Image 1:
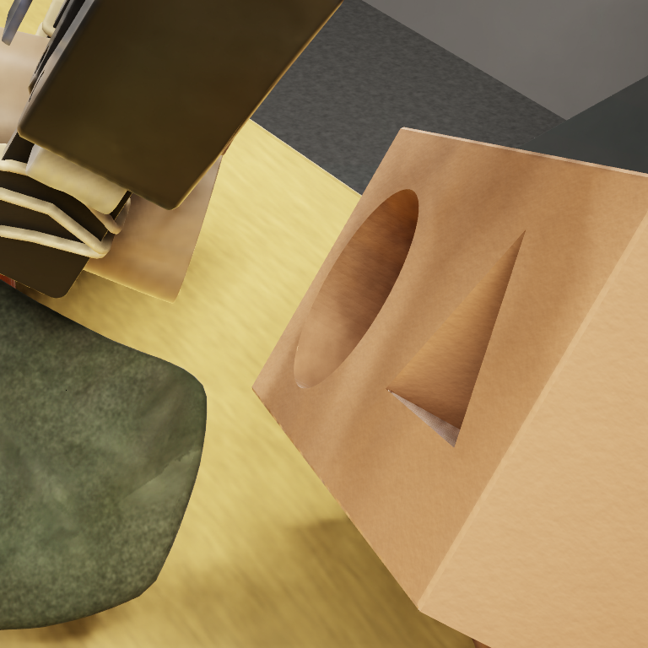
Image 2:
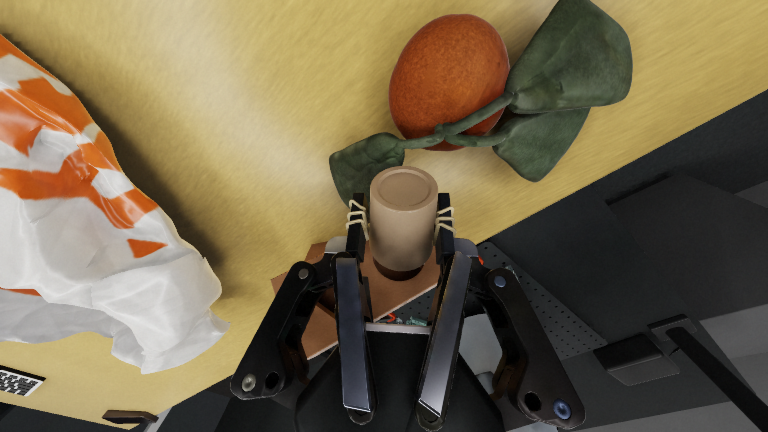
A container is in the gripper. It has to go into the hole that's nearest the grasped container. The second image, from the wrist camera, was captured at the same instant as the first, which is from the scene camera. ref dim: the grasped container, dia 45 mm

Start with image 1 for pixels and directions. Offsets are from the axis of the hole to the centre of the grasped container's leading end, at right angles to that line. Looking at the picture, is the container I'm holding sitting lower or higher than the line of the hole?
higher
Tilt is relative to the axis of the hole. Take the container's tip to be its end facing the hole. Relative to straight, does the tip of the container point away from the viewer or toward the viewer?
toward
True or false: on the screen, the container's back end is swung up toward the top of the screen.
False
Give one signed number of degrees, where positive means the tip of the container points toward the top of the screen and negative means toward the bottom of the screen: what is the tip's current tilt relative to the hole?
12.7
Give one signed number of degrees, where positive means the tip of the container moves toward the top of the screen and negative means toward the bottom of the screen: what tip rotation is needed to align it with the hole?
-12.7
